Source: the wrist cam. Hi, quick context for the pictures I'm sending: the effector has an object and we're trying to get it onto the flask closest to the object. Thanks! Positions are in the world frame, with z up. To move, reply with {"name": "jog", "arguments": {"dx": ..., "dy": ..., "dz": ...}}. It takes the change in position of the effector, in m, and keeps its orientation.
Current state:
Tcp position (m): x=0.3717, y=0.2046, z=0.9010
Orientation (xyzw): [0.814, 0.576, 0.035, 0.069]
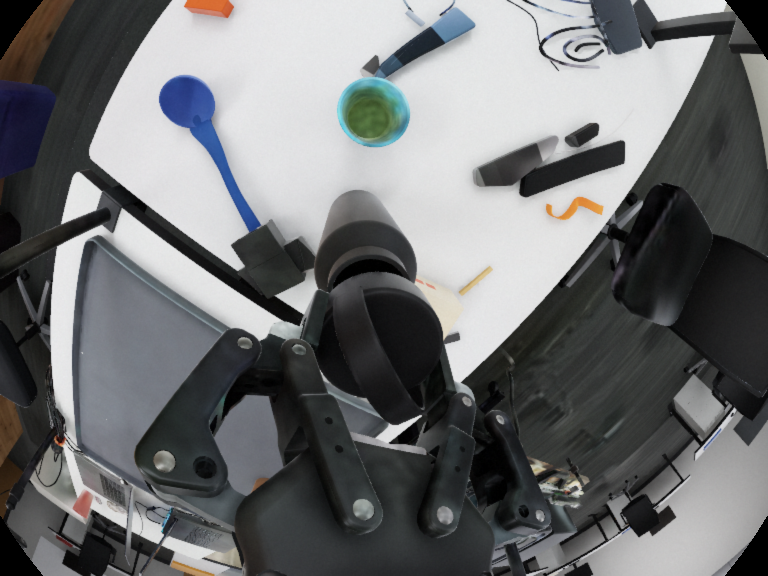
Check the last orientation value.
[0.814, 0.576, 0.035, 0.069]

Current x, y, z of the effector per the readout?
x=0.3717, y=0.2046, z=0.9010

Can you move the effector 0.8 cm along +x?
{"name": "jog", "arguments": {"dx": 0.0080, "dy": 0.0000, "dz": 0.0000}}
